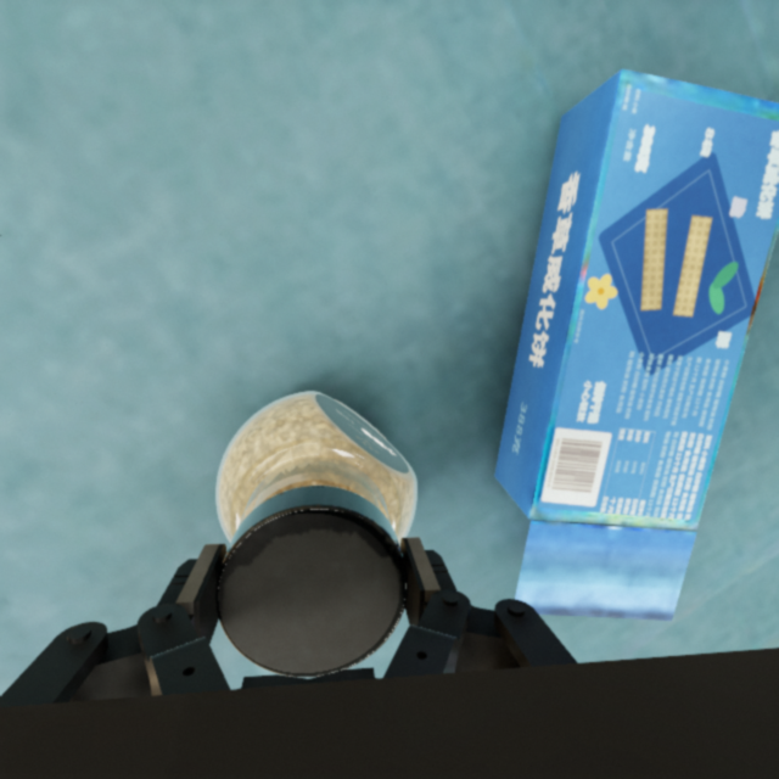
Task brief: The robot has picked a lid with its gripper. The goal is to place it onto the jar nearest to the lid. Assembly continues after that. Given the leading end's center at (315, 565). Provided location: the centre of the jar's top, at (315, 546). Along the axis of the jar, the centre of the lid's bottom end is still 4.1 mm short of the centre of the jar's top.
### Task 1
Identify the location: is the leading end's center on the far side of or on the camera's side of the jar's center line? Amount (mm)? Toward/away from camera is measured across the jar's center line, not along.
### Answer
far side, 6.0 mm
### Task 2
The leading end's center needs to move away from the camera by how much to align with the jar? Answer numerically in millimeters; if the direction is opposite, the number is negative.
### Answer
-6.0
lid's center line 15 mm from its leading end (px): (314, 589)
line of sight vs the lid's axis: 31°
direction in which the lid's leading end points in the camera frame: [-0.13, -0.18, 0.97]
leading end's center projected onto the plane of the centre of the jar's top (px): (316, 560)
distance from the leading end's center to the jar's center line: 6.0 mm
